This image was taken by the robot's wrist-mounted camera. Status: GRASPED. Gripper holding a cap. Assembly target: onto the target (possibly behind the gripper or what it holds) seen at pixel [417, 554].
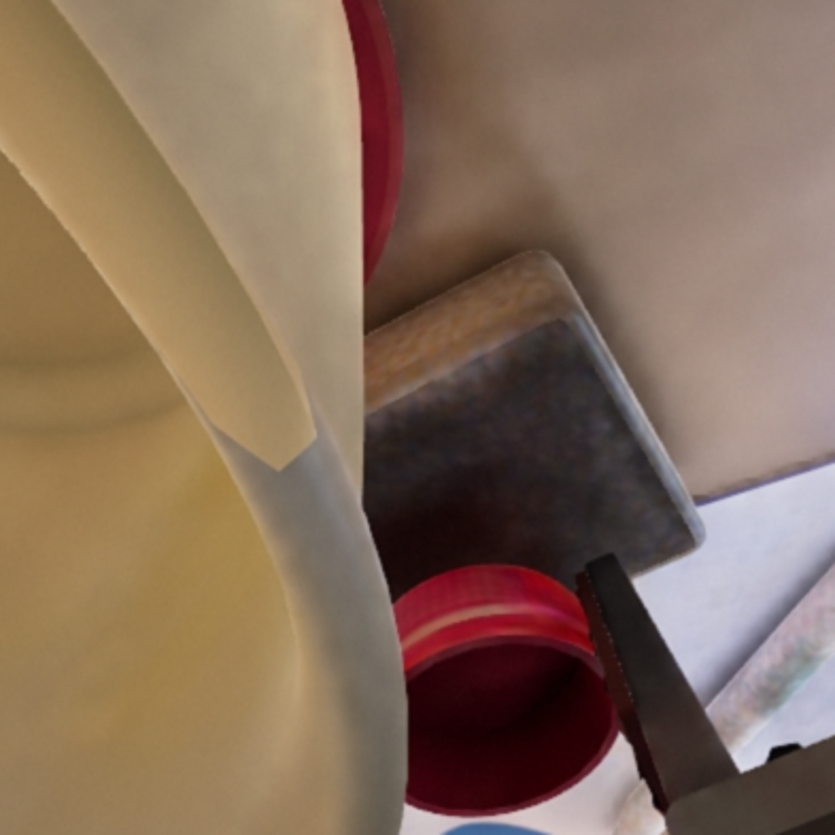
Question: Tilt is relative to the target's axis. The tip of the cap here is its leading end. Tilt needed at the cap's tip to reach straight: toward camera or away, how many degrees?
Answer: Toward, 9°

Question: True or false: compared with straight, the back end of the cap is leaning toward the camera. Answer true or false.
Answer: true

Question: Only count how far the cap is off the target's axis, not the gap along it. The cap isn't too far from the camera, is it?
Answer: Yes, it is.

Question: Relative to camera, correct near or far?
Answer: Near

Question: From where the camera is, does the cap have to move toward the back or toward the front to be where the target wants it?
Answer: front

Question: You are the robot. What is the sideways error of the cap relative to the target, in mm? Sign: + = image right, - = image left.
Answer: +8.6 mm

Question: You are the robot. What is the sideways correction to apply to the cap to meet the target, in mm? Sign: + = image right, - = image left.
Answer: -8.6 mm

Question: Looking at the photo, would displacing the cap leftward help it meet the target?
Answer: Yes
